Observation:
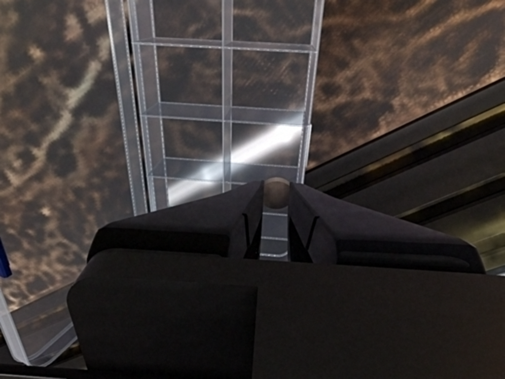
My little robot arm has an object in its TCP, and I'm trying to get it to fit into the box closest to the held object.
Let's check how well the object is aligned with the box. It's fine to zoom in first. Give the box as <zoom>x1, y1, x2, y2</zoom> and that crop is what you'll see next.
<zoom>170, 80, 370, 280</zoom>
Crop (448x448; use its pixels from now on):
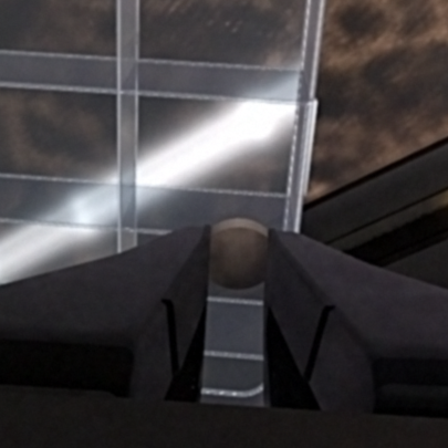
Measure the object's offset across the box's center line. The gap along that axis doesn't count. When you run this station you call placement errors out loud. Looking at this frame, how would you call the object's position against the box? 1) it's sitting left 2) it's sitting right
2
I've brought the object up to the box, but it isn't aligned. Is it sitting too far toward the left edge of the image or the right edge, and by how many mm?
The right edge, 6.1 mm
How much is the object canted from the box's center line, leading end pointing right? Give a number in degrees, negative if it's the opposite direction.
-4
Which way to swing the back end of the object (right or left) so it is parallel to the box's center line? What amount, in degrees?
Left, 4°
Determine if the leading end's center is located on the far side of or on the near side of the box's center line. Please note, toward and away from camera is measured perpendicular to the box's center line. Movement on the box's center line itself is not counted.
Far side
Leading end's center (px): (238, 246)
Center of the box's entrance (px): (209, 169)
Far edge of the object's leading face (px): (233, 275)
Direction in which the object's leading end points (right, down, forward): [0.04, -0.57, 0.82]
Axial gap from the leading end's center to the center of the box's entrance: 11.2 mm
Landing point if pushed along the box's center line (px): (240, 215)
